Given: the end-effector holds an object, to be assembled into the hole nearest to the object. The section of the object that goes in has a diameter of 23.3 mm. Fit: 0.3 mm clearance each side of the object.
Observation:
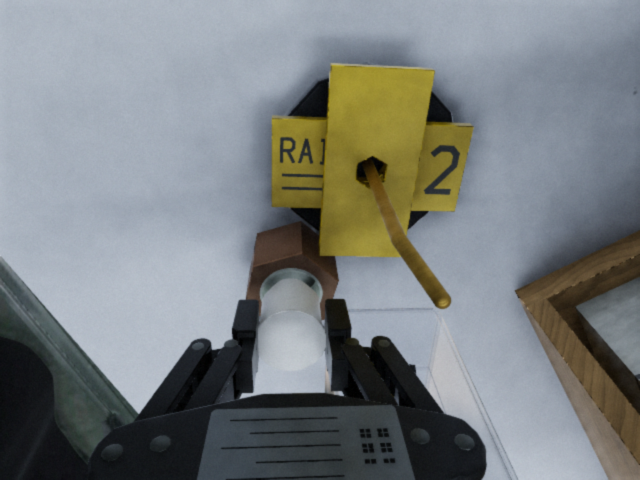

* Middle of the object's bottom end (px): [290, 303]
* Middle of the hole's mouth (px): [291, 294]
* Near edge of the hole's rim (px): [291, 270]
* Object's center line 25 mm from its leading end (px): [290, 340]
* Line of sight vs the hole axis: 37 deg
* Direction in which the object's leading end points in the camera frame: [-0.06, -0.39, 0.92]
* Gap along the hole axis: 6.0 mm
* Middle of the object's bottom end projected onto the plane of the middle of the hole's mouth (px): [290, 295]

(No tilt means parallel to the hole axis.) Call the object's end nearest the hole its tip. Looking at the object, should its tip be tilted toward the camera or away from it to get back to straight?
toward

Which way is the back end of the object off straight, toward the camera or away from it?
Toward the camera, by 7°.

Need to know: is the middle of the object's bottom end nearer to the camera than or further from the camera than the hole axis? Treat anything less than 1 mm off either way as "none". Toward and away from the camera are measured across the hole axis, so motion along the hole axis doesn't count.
none

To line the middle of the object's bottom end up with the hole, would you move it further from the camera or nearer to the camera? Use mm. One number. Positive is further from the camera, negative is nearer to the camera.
-0.4
